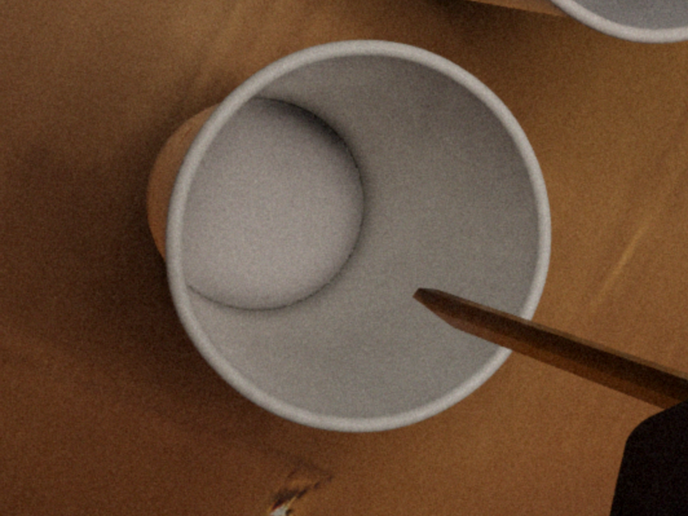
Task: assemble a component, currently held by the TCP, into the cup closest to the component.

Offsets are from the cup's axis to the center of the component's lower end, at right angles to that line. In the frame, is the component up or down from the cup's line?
It's down from the line in the frame.

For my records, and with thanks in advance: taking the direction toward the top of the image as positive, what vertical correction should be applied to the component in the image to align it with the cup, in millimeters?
+7.9 mm

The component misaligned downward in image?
Yes

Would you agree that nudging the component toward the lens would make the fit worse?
Yes

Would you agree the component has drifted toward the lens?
Yes
